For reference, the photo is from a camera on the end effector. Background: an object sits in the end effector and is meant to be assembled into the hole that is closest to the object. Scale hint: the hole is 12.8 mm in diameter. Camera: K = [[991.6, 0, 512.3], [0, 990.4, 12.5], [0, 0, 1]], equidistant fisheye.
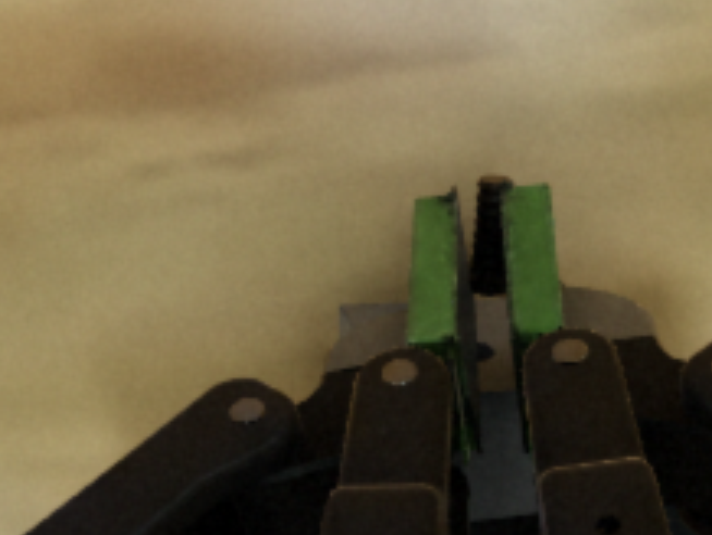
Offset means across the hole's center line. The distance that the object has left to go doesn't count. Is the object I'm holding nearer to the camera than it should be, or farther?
It's nearer than it should be.
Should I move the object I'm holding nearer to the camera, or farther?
I should move it farther.
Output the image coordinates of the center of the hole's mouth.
(459, 351)
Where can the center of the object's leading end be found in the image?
(486, 290)
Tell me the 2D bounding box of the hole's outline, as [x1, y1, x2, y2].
[423, 339, 494, 363]
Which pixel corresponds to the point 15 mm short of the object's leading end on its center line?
(493, 205)
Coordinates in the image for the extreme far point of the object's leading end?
(486, 279)
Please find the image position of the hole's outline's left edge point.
(422, 349)
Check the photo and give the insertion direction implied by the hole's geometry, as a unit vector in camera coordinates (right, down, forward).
[-0.05, 1.00, 0.00]
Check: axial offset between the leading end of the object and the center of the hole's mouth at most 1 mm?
no
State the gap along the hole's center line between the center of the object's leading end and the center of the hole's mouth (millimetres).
13.6 mm
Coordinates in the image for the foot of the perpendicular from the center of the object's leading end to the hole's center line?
(462, 277)
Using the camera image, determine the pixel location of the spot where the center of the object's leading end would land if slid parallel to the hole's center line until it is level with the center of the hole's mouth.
(483, 366)
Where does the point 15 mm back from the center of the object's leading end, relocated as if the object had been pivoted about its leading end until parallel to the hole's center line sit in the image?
(490, 202)
